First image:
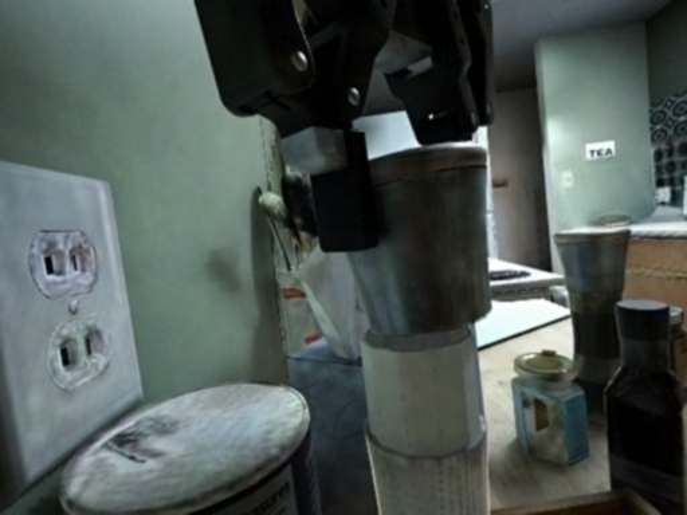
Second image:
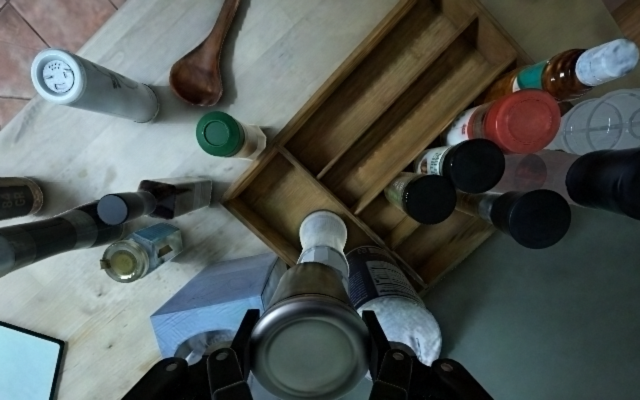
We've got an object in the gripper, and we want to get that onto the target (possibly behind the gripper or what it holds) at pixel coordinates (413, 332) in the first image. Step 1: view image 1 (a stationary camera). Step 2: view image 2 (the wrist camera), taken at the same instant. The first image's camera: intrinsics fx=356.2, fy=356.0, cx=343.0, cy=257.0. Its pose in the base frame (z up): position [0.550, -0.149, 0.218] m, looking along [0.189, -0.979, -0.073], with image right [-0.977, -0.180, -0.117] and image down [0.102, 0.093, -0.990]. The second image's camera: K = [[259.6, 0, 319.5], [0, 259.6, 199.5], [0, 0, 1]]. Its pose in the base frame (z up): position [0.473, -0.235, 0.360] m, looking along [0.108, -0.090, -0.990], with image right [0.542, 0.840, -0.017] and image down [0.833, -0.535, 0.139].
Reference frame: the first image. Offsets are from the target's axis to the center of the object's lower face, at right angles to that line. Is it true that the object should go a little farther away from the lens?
No
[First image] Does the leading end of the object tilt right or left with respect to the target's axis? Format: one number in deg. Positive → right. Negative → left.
5.4
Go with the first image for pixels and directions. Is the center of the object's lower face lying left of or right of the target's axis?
Right
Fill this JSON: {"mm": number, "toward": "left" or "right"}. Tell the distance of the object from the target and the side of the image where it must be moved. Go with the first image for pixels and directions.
{"mm": 6.3, "toward": "left"}
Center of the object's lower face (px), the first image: (428, 316)
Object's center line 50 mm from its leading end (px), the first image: (403, 194)
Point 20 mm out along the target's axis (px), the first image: (408, 282)
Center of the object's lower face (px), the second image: (310, 291)
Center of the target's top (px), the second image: (322, 291)
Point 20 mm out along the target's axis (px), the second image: (321, 305)
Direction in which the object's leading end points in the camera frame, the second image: [-0.03, -0.22, 0.98]
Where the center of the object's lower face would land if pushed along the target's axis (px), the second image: (311, 288)
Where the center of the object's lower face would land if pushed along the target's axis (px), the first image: (429, 327)
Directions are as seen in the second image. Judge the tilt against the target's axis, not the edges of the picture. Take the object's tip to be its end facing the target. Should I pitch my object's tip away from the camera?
Yes.
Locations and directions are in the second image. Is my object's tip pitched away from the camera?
No.
